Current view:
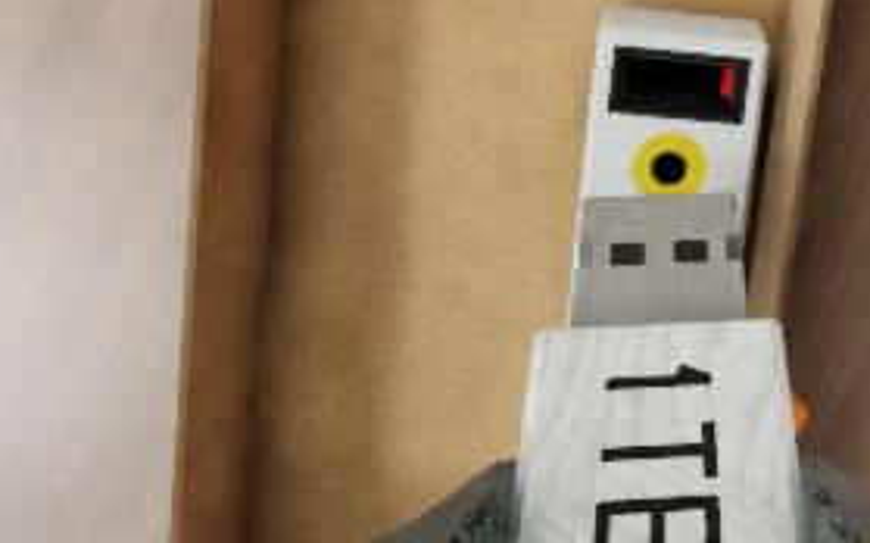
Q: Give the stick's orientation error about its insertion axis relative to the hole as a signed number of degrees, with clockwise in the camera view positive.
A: -8°
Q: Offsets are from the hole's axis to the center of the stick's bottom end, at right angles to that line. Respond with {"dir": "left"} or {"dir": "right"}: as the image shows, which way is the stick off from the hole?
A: {"dir": "left"}
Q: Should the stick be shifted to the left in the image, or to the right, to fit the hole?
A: It should be shifted to the right.
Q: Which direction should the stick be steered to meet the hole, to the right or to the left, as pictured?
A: It should be steered to the right.
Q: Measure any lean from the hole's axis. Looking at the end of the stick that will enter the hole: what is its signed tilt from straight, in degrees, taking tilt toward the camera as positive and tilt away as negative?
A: 20°
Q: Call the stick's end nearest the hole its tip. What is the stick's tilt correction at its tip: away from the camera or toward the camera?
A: The tip needs 20° away from the camera.
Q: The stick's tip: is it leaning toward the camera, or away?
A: toward
